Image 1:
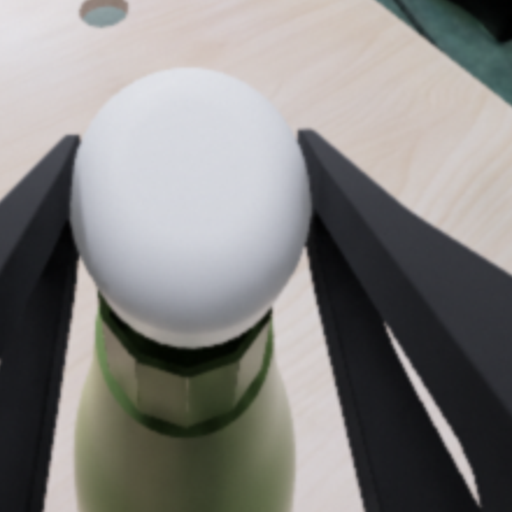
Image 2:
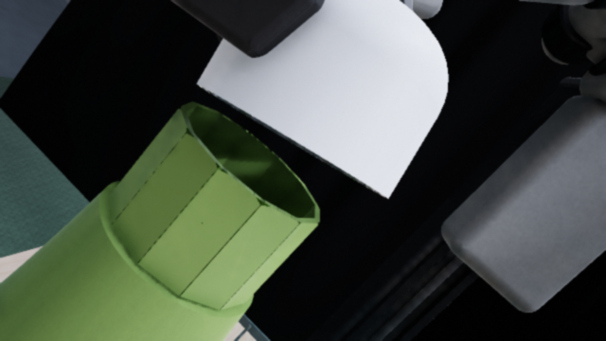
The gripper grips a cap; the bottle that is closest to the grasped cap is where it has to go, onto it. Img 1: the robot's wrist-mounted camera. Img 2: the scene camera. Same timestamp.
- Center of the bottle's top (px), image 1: (184, 264)
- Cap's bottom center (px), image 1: (189, 214)
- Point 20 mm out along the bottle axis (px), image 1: (186, 209)
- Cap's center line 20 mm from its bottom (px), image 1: (190, 183)
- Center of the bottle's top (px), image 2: (255, 161)
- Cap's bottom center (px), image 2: (292, 143)
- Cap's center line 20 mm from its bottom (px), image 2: (343, 56)
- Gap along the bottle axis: 8.9 mm
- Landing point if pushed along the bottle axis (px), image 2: (264, 176)
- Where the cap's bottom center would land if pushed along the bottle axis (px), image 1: (188, 237)

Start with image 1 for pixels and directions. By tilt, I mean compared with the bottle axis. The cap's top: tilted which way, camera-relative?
Toward the camera.

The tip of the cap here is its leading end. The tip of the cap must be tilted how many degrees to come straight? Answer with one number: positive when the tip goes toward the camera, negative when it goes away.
+15°

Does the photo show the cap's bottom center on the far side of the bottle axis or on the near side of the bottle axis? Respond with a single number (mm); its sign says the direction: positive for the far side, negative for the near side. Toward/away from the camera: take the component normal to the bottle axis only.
5.4
